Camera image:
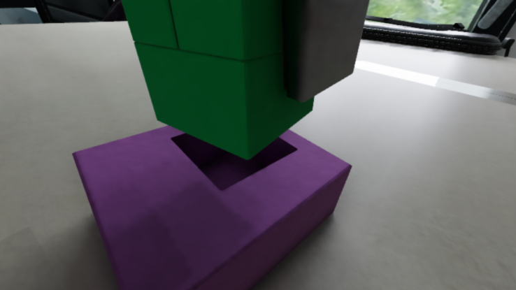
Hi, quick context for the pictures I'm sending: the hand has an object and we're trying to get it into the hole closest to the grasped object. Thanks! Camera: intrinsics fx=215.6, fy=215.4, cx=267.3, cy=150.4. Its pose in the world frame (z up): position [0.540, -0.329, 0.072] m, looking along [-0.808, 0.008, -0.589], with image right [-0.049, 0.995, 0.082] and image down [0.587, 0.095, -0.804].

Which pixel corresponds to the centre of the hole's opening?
[234, 143]
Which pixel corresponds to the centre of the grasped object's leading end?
[239, 114]
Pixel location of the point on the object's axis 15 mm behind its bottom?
[235, 59]
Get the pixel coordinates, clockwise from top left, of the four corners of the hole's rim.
[169, 138], [242, 114], [298, 149], [220, 191]
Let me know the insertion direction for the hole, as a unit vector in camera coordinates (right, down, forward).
[-0.08, 0.80, 0.59]
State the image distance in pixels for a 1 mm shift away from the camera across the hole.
1.5
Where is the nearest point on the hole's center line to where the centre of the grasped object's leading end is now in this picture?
[234, 100]
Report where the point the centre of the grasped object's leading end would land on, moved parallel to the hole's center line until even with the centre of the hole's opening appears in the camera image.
[239, 160]
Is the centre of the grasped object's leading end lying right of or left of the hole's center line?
Right
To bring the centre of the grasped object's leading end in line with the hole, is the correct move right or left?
Left
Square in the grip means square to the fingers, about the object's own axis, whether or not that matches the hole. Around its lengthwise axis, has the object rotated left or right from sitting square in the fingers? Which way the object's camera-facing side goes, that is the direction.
Right
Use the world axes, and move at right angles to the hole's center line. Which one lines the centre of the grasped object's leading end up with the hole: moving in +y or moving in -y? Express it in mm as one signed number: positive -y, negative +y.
3.2
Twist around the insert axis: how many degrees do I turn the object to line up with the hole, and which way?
13°, clockwise
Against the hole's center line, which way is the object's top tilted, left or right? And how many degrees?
3° left
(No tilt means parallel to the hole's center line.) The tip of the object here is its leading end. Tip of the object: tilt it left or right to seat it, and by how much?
Left by 3°
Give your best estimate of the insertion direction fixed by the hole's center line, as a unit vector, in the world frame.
[0.00, 0.00, -1.00]
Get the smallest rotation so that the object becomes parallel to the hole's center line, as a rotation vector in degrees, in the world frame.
[-4, 2, 0]
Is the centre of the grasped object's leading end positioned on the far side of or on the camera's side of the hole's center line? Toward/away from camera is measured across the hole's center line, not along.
Camera's side
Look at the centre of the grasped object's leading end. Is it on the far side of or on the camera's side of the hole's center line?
Camera's side
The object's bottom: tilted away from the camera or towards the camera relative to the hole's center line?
Towards
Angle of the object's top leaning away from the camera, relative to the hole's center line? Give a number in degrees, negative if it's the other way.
2
